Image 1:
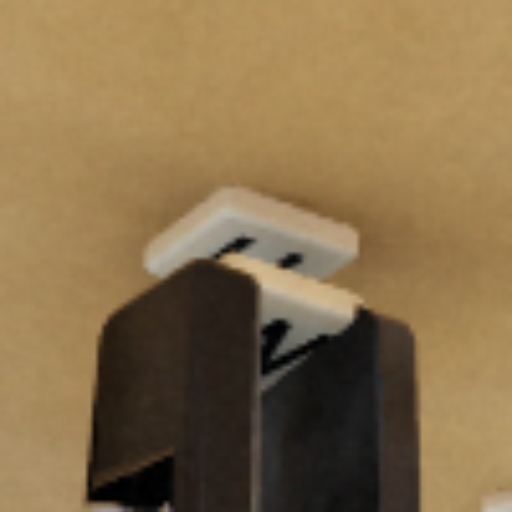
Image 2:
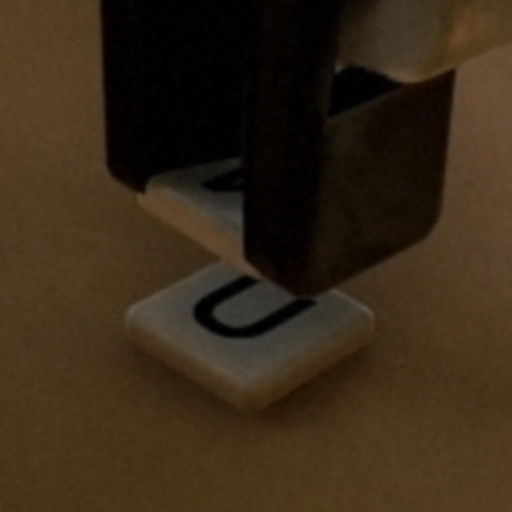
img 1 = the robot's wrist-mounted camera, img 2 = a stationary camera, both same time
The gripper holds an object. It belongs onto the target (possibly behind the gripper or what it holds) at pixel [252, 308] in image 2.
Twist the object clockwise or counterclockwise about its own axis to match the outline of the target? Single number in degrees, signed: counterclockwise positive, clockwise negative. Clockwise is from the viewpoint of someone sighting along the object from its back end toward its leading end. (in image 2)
2
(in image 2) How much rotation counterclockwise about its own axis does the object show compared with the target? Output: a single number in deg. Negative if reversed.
-2
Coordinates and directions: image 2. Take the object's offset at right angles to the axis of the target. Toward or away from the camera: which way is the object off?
Away from the camera
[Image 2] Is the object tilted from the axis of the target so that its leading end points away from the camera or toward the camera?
toward
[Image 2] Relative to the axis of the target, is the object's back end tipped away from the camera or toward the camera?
away
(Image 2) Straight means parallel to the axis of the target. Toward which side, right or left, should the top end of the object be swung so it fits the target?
left
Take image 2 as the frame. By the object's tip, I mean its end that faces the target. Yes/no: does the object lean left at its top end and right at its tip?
no
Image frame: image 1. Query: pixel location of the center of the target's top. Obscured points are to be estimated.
(250, 266)
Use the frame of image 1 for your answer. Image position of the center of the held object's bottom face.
(249, 314)
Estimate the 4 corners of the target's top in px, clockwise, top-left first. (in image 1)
(139, 273), (227, 209), (364, 259), (270, 315)
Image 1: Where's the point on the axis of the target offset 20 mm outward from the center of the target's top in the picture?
(245, 426)
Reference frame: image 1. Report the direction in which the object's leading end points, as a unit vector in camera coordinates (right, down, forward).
[-0.09, -0.71, 0.70]
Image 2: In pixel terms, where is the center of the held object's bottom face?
(262, 227)
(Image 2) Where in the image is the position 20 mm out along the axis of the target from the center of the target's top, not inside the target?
(256, 143)
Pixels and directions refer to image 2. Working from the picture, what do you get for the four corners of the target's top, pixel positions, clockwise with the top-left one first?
(118, 307), (253, 239), (380, 310), (251, 389)
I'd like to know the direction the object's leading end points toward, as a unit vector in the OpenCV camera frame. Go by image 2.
[-0.27, 0.88, 0.39]
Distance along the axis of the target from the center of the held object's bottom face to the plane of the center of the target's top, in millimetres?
8.0 mm
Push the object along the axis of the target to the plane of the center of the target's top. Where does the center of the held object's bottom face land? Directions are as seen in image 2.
(260, 289)
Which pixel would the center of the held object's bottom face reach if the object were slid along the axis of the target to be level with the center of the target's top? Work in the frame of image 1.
(251, 252)
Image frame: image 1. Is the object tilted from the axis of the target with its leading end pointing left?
yes
